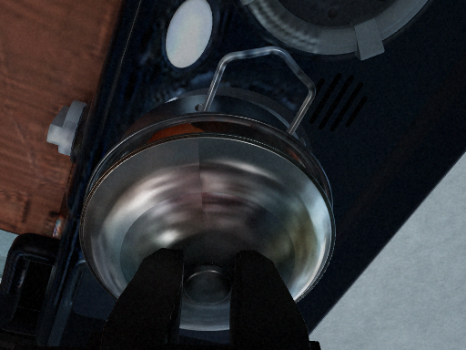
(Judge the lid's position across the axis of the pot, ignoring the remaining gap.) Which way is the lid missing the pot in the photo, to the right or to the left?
It's missing it to the left.

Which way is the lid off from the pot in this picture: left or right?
left

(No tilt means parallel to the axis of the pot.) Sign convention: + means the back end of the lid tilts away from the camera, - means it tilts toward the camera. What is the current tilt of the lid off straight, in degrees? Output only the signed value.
-3

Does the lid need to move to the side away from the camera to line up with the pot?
Yes
